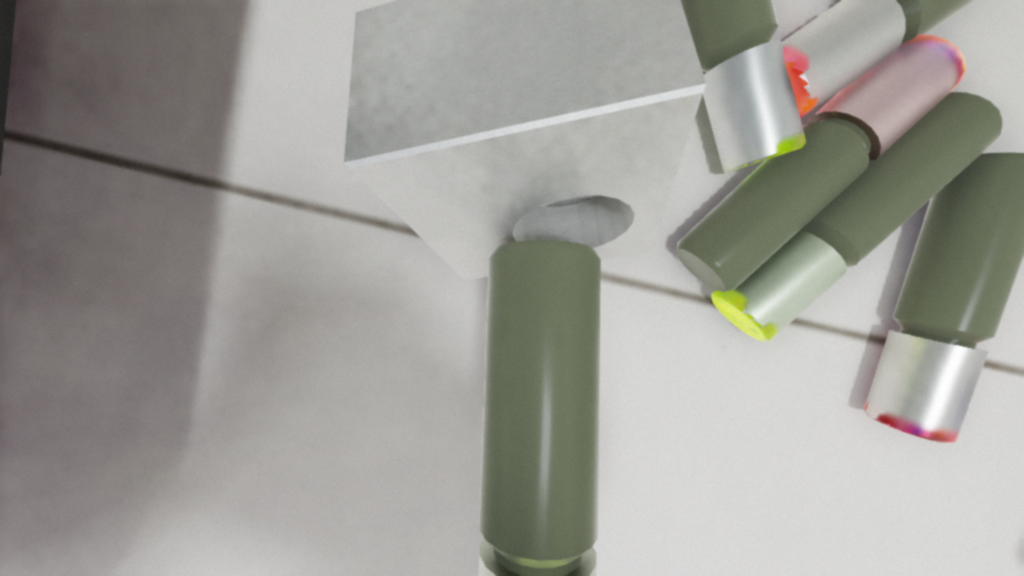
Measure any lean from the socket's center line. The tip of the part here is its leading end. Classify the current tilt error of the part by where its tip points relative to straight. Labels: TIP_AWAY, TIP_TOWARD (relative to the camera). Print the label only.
TIP_TOWARD
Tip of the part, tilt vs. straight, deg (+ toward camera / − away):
13°
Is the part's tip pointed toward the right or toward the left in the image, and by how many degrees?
Toward the right, 8°
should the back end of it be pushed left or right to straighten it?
right
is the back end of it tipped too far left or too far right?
left
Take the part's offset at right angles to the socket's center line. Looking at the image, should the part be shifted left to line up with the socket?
No
